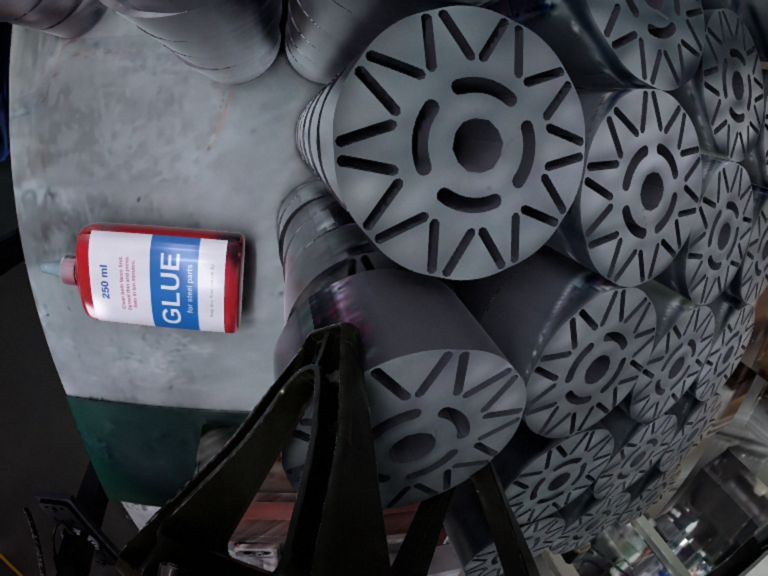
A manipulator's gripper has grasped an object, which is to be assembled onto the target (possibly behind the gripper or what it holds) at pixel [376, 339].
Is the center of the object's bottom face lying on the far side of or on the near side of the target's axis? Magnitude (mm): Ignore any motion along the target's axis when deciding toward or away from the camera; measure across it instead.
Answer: Near side, 3 mm
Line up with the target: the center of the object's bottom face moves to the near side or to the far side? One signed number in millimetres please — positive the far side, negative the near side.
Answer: 3
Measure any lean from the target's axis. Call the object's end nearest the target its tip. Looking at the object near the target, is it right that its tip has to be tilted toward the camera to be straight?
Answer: No
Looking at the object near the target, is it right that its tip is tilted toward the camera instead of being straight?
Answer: Yes
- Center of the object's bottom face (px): [376, 360]
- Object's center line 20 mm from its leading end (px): [392, 399]
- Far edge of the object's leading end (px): [401, 417]
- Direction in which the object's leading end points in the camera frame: [-0.27, -0.49, 0.83]
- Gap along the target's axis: 18 mm
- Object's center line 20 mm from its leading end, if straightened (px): [390, 394]
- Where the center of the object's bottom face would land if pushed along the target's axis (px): [367, 336]
